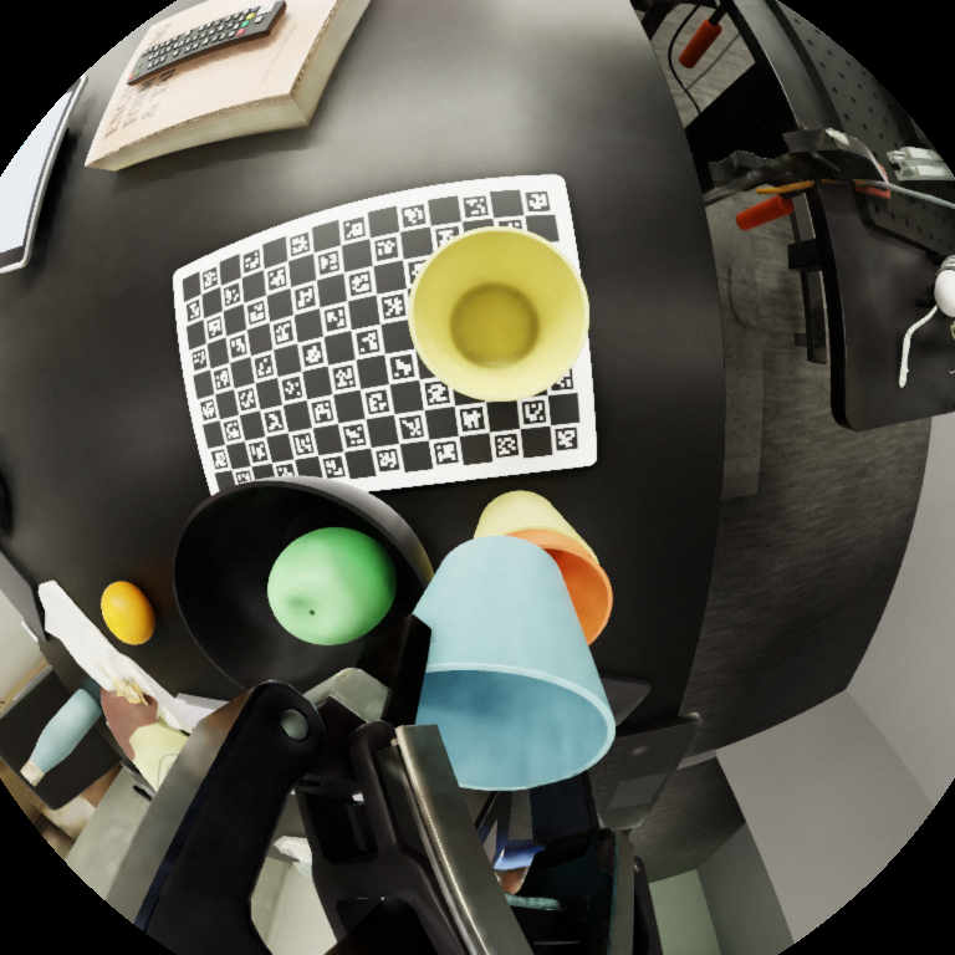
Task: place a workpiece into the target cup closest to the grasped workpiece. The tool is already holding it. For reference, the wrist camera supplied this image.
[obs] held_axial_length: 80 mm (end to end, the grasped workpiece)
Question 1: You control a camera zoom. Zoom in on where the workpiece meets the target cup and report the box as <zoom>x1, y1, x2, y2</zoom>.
<zoom>320, 420, 720, 820</zoom>
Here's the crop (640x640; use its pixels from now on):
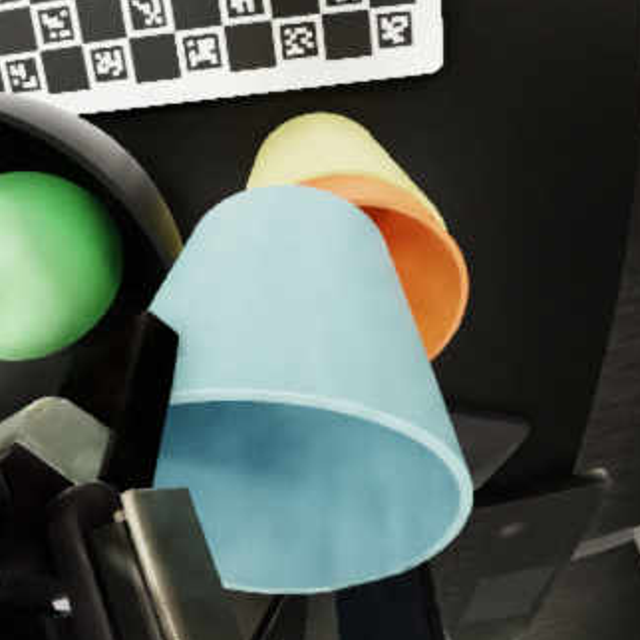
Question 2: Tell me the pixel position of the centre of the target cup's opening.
[346, 309]
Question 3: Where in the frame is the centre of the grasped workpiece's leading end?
[287, 268]
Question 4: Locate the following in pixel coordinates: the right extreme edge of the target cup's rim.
[461, 289]
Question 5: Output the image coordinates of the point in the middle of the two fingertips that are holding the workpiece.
[268, 427]
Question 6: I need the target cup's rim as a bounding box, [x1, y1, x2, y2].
[230, 208, 461, 390]
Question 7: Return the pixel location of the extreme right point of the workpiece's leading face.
[388, 259]
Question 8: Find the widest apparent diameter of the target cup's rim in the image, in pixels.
235 px
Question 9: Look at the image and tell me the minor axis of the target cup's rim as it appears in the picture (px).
181 px
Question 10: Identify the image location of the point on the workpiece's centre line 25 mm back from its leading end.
[282, 328]
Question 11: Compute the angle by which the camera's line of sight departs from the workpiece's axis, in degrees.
38°
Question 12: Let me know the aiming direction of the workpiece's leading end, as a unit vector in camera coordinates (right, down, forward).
[0.10, -0.37, 0.93]
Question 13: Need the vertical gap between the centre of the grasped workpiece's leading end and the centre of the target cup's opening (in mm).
5.0 mm
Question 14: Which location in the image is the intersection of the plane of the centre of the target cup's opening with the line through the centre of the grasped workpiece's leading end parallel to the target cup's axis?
[287, 259]
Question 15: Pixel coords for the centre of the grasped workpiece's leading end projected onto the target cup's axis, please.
[348, 319]
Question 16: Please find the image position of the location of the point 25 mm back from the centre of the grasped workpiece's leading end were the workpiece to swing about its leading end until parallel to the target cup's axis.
[291, 323]
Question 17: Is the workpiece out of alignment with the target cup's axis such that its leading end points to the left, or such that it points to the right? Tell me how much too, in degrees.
right, 6°
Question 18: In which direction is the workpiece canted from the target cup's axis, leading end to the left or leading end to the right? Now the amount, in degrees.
right, 6°
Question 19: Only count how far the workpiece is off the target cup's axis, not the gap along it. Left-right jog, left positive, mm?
-15.6 mm
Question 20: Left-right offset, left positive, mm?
15.6 mm
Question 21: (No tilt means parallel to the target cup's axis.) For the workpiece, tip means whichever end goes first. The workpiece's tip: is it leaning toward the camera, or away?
toward
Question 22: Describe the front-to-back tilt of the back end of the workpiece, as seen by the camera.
Leaning away from the camera
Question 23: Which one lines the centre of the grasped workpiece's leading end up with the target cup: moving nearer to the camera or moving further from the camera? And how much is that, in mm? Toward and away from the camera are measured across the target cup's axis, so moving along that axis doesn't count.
further, 21.7 mm
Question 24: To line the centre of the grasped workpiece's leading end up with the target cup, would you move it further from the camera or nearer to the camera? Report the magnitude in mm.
further, 21.7 mm
